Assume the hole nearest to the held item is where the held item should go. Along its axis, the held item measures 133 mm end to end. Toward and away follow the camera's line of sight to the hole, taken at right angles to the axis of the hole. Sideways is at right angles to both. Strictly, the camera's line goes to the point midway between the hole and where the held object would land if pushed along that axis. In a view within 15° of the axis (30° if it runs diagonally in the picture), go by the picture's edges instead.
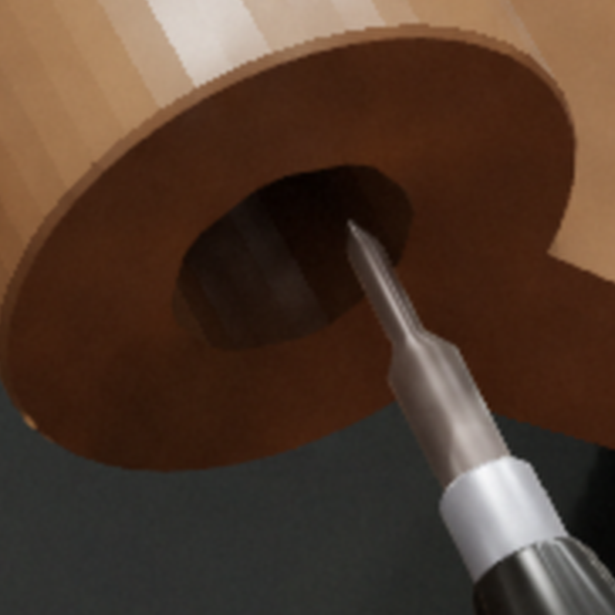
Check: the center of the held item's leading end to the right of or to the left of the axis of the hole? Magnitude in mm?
right, 3.5 mm
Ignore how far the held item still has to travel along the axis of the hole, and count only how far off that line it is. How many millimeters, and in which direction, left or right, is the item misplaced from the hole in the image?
3.5 mm, right
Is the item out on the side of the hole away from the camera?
No
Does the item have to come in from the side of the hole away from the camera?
No
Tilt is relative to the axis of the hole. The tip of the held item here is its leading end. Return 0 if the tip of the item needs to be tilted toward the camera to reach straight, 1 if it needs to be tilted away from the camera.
1
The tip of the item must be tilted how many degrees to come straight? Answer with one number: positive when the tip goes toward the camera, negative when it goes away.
-11°
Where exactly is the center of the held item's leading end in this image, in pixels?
(349, 221)
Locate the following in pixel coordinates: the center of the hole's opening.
(293, 258)
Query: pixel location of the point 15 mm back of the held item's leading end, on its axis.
(470, 459)
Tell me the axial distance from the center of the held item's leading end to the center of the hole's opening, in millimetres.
0.9 mm
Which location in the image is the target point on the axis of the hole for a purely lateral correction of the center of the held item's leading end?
(300, 270)
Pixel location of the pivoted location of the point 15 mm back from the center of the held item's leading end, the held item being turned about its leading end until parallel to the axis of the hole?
(467, 429)
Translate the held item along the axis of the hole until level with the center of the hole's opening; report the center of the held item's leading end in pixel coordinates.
(341, 208)
